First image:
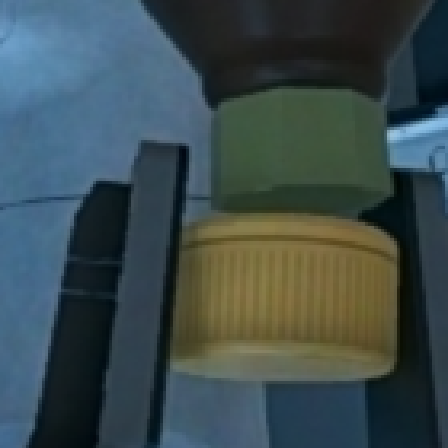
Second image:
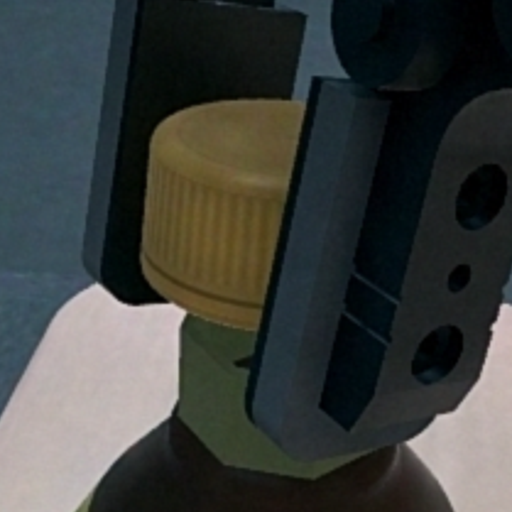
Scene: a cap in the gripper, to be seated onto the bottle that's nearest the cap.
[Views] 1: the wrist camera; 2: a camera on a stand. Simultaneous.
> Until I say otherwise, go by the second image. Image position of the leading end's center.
(282,272)
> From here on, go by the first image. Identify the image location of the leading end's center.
(284,240)
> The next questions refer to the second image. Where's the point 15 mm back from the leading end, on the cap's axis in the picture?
(291,149)
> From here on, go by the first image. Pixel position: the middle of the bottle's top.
(300,202)
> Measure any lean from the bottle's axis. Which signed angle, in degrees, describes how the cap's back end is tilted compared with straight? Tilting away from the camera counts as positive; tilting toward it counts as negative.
-5°
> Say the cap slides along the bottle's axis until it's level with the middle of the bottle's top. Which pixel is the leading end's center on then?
(283,203)
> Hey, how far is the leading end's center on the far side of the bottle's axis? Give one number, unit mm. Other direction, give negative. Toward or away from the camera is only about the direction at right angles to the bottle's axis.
0
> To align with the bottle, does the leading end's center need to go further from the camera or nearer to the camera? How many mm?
0 mm
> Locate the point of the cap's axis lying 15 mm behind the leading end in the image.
(278,358)
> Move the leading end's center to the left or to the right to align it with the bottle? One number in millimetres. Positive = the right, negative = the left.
3
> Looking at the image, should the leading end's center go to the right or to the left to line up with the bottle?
Right
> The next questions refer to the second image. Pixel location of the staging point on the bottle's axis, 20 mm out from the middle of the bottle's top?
(308,165)
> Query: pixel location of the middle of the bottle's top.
(294,318)
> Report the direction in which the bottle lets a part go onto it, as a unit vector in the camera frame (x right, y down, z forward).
[-0.13, 0.84, 0.53]
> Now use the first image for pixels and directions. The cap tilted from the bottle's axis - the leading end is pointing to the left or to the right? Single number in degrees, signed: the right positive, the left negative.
5
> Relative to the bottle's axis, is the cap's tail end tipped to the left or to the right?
Left
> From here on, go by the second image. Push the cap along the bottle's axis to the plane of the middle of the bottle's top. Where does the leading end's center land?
(279,308)
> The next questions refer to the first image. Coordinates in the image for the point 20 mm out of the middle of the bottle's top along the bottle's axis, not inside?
(307,357)
